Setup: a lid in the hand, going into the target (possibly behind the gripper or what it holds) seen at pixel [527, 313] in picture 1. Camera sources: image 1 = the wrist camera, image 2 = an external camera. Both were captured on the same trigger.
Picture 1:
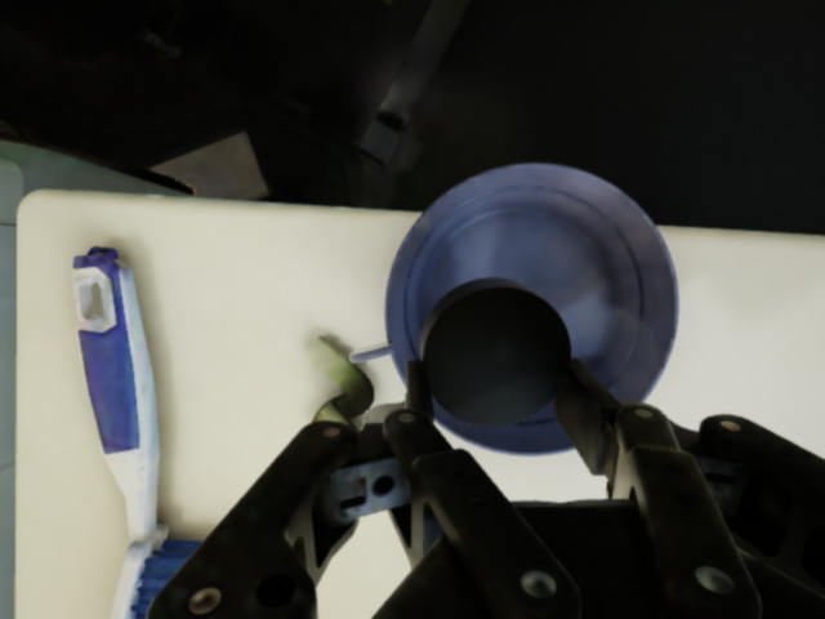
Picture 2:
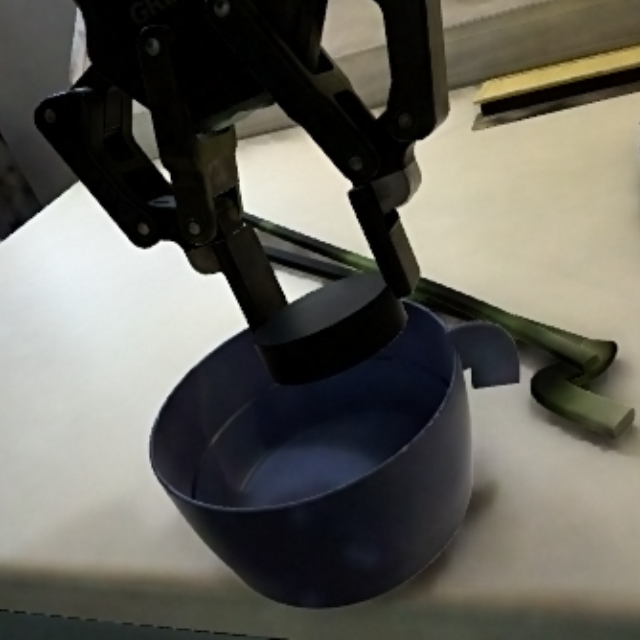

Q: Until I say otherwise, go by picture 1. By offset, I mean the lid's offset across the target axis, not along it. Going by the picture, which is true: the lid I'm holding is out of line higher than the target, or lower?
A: lower
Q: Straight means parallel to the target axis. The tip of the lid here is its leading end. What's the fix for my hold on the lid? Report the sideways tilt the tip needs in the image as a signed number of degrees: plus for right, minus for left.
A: 10°
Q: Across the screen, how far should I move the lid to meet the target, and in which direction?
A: 14.1 mm to the right
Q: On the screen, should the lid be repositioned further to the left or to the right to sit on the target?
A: It should be repositioned further to the right.
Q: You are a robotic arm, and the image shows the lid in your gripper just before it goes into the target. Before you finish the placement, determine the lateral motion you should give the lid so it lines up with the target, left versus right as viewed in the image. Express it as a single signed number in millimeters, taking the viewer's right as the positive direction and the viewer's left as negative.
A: +14.1 mm
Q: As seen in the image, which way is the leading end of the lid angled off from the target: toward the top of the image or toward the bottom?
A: top
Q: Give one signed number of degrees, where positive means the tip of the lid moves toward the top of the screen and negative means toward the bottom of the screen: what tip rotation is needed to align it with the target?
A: -11
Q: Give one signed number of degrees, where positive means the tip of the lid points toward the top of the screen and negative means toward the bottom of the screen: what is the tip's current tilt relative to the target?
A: 11
